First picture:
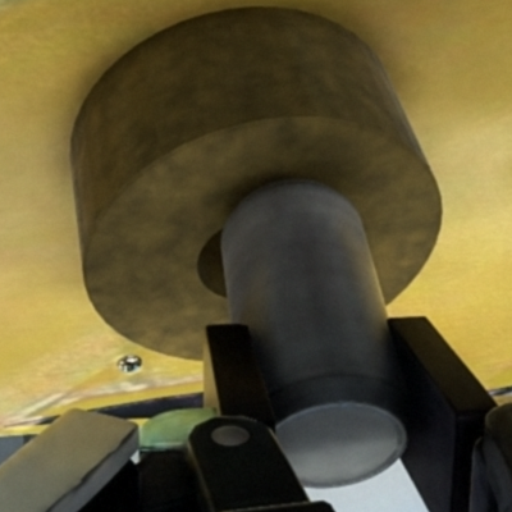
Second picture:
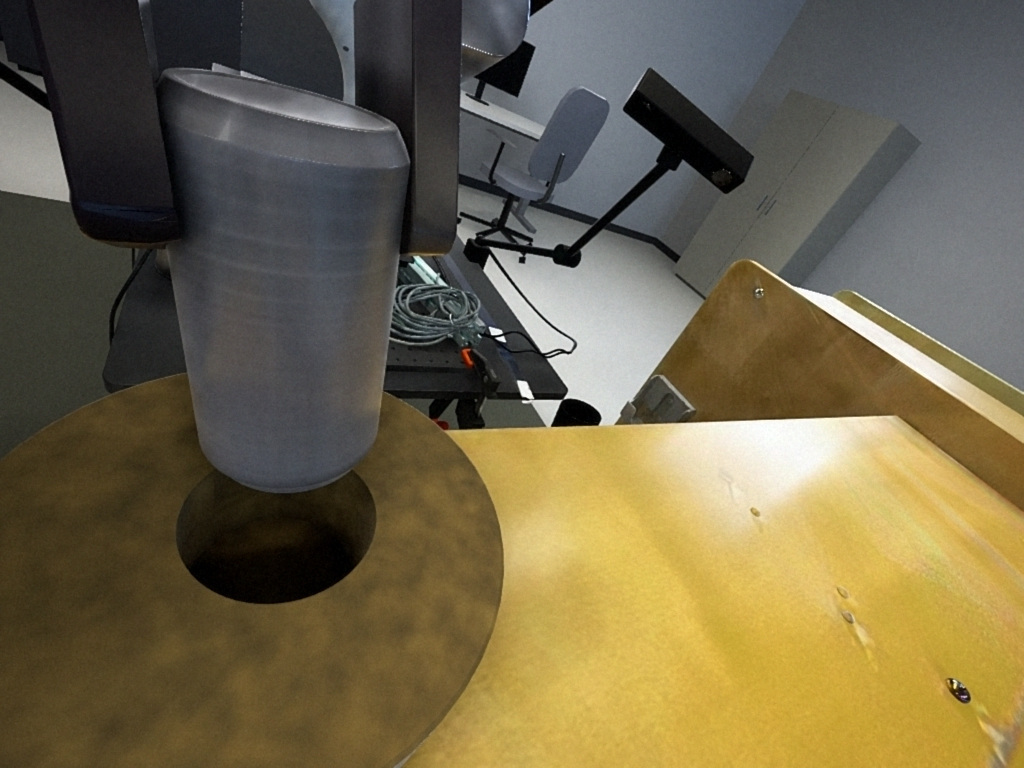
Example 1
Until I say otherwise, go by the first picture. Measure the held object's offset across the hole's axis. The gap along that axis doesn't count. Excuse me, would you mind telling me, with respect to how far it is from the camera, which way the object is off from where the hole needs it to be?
Too near the camera

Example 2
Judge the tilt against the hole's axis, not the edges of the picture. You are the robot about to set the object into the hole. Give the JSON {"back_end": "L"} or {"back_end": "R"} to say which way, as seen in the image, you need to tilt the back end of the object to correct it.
{"back_end": "R"}

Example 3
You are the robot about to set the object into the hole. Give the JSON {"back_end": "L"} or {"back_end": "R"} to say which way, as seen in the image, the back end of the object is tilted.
{"back_end": "L"}

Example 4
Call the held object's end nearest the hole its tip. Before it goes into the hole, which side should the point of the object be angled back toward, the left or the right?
It should be angled back toward the left.

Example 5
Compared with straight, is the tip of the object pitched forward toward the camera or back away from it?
The tip is pitched back away from the camera.

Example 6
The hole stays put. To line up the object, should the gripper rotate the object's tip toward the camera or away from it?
Rotate the tip 7° toward the camera.

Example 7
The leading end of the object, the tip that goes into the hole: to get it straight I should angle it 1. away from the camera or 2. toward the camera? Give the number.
2

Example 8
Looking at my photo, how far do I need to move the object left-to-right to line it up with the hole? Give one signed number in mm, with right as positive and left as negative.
-7 mm
